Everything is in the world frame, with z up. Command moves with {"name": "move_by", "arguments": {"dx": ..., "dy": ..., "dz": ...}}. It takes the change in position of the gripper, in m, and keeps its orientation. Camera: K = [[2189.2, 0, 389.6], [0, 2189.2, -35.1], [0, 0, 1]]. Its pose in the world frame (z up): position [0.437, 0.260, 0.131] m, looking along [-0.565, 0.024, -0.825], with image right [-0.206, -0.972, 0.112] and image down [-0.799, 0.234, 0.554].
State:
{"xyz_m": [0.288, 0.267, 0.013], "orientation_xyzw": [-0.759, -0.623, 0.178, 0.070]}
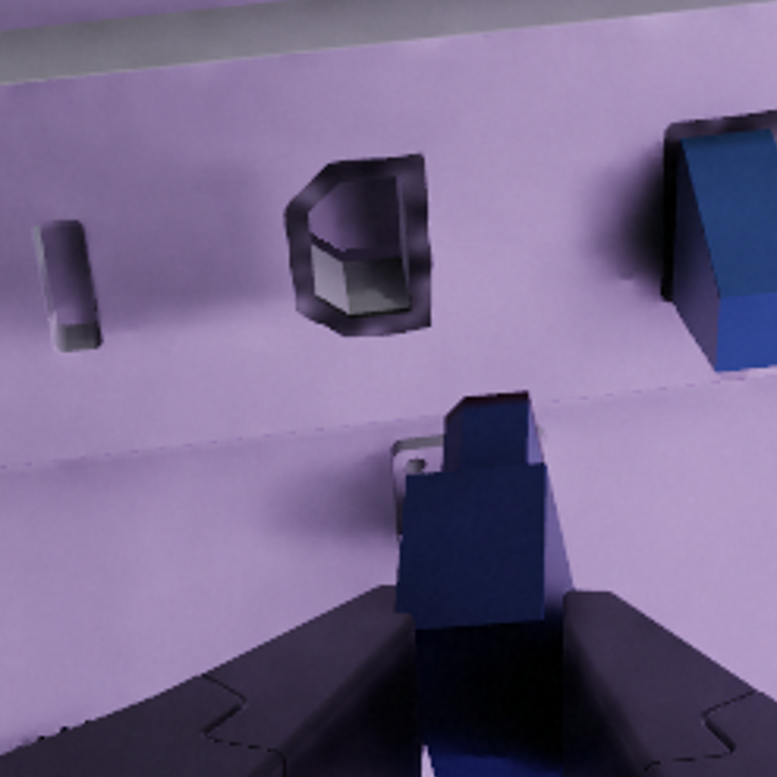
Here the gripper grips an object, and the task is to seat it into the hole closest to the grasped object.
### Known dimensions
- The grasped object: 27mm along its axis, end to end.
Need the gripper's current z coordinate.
0.013
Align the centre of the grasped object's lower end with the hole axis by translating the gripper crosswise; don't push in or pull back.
{"name": "move_by", "arguments": {"dx": 0.001, "dy": 0.009, "dz": 0.000}}
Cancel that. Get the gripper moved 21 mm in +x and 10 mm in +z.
{"name": "move_by", "arguments": {"dx": 0.021, "dy": 0.000, "dz": 0.010}}
